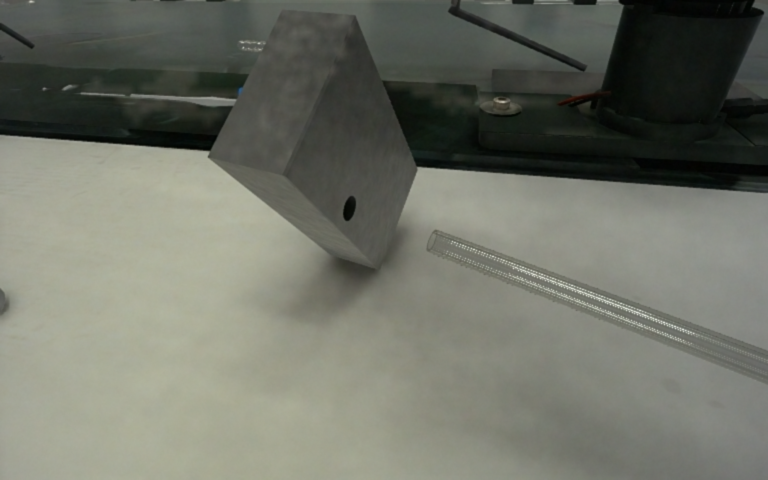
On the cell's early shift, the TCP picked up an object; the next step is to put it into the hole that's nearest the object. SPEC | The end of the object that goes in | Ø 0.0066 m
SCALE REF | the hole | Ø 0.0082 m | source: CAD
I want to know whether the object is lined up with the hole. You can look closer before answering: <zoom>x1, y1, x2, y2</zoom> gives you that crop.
<zoom>260, 130, 550, 420</zoom>
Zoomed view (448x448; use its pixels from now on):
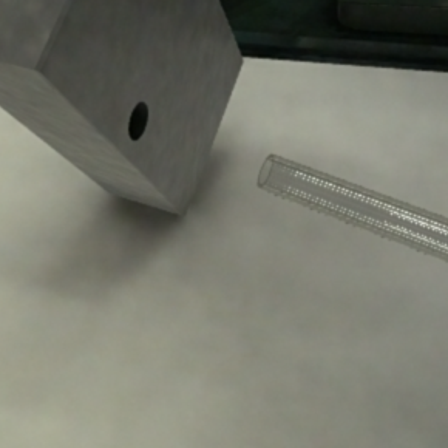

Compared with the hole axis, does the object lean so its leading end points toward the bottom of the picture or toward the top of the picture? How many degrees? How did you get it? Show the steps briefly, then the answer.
Leading end at (265, 171)
20 mm back along its center line: (375, 212)
If it were straight, that would be at (379, 201)
The difference has a component of 11.5 px toward the bottom of the picture
At about 6.08 px/mm, that's 11.5 / 6.08 = 1.9 mm
Its back end leans asin(1.9 / 20) = 5° that way, so its leading end points toward the top of the picture
Answer: Up, 5 degrees

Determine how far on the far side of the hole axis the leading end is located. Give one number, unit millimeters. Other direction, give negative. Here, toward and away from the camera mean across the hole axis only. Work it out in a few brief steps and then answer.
Leading end at (265, 171), hole at (138, 121)
Gap along the axis ≈ 30.2 mm
Pushed straight in, it lands at (117, 131)
Its miss has a component of 17.6 px to the near side
Scale that way ≈ 2.32 px/mm
Offset = 17.6 / 2.32 = 7.6 mm
Answer: -7.6

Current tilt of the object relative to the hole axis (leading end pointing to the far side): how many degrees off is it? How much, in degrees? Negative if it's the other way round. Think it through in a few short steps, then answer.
If it were straight, the object would be seen about 75° from end-on
It's seen about 73° from end-on
Its back end leans 75 - 73 = 2° to the near side, so its leading end points to the far side
Answer: 2
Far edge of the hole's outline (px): (147, 123)
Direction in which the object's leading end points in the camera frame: [-0.86, -0.34, 0.38]
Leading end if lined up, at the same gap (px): (279, 157)
